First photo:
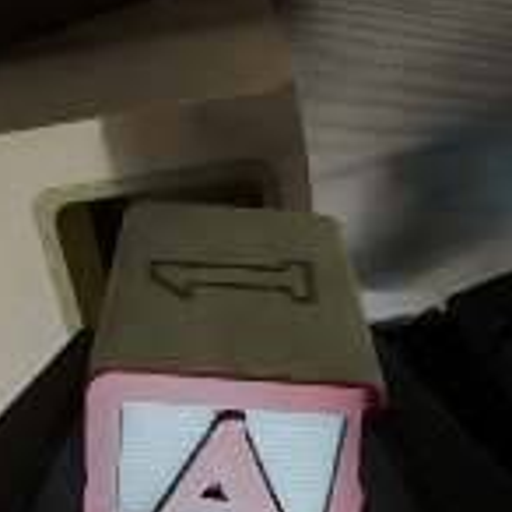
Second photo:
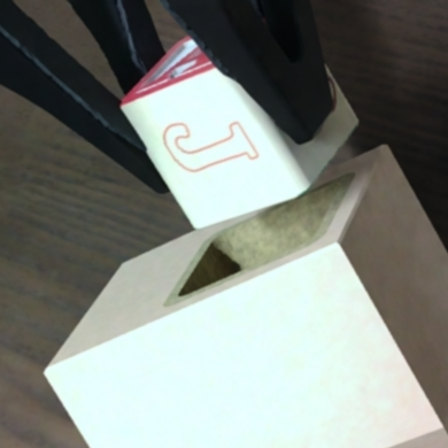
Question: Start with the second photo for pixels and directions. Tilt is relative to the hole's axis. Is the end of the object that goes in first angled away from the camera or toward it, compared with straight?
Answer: away
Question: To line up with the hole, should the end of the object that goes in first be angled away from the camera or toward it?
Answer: toward
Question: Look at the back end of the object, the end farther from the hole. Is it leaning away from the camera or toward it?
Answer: Toward it
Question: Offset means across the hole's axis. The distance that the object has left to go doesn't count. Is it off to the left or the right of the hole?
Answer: right
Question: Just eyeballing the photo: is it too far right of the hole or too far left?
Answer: It's too far right.
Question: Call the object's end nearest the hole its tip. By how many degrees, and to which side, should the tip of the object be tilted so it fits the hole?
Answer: 1.6° to the left
